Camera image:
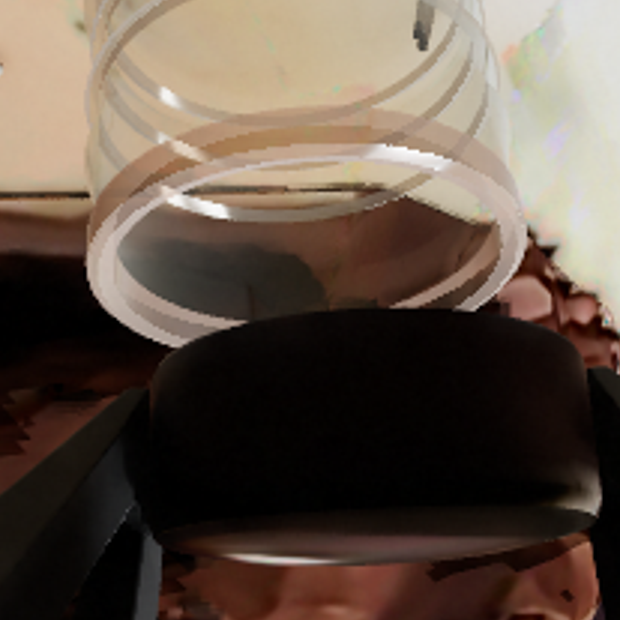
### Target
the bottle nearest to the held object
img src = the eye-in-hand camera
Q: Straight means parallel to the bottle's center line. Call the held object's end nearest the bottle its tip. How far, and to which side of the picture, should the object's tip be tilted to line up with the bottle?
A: 4° to the left

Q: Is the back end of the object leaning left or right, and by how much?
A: Left, 4°

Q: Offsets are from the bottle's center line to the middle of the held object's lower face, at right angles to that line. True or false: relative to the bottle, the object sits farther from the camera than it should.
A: True

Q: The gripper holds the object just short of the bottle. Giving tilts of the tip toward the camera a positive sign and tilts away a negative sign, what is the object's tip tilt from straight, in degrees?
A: +4°

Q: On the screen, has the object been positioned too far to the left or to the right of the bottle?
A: It has been positioned too far to the right.

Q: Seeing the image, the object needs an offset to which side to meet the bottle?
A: The left
